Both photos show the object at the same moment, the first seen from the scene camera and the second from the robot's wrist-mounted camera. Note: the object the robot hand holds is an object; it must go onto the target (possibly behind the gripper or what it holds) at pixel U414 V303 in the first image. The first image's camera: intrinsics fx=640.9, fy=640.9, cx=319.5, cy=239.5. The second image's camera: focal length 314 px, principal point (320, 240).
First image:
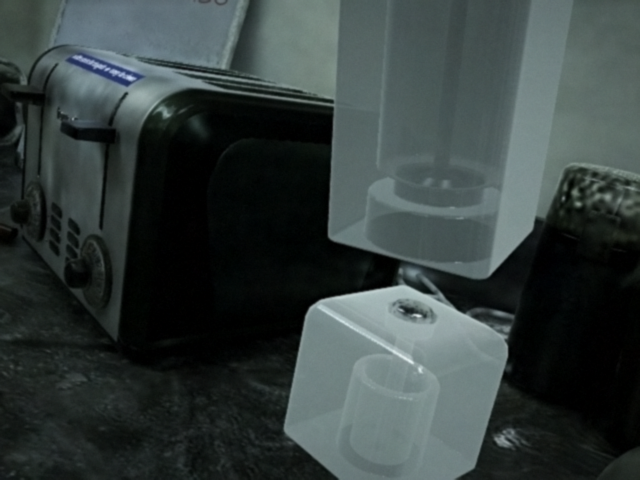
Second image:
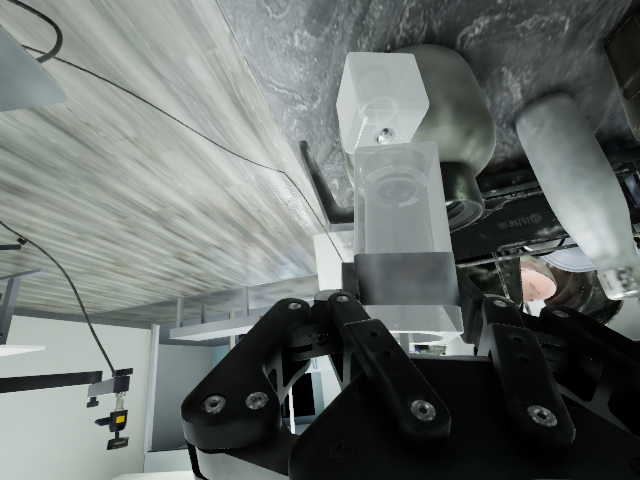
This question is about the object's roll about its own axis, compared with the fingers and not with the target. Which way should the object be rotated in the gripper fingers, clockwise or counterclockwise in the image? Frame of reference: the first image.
Clockwise

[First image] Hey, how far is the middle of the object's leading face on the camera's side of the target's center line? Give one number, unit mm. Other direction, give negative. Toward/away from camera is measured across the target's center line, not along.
0.4

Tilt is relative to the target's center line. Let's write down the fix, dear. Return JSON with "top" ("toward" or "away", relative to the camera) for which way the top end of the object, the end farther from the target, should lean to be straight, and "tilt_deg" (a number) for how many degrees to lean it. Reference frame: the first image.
{"top": "away", "tilt_deg": 7}

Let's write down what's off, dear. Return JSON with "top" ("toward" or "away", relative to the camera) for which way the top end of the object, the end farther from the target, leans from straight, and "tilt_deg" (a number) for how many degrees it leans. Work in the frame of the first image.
{"top": "toward", "tilt_deg": 7}

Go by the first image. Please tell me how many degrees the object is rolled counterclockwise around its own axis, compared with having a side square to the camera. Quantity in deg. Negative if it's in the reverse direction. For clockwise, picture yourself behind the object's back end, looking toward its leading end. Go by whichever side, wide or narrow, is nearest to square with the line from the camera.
-20
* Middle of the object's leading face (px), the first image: (433, 234)
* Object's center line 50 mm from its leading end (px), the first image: (453, 59)
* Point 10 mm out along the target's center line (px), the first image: (422, 273)
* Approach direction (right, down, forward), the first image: [-0.18, 0.94, 0.28]
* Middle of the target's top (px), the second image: (386, 139)
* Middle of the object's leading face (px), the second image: (392, 168)
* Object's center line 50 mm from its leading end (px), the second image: (397, 239)
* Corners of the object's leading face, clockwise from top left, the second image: (353, 146), (437, 139), (426, 187), (358, 191)
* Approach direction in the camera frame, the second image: [-0.12, -0.92, 0.37]
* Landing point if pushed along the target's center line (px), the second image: (386, 140)
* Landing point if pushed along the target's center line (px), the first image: (416, 304)
